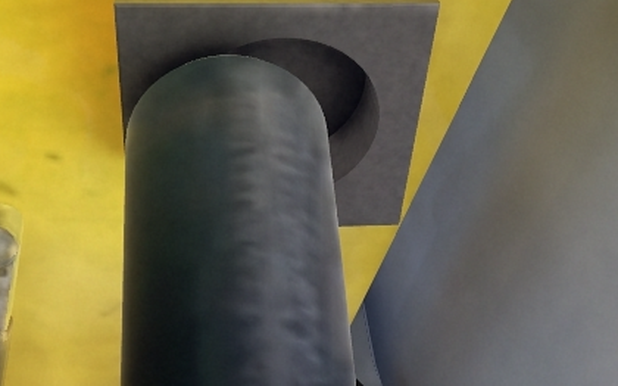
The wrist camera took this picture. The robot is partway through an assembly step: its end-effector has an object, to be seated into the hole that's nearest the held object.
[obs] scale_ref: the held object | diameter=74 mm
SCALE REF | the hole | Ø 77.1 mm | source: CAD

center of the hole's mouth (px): (279, 124)
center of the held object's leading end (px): (227, 137)
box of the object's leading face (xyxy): [131, 53, 320, 212]
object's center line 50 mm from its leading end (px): (231, 227)
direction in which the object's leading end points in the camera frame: [-0.08, -0.44, 0.90]
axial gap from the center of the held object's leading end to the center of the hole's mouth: 4.9 mm
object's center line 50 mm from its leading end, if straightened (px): (232, 238)
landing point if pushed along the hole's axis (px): (226, 128)

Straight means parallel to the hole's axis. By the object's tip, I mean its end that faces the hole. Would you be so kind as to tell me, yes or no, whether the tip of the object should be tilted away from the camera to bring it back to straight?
No
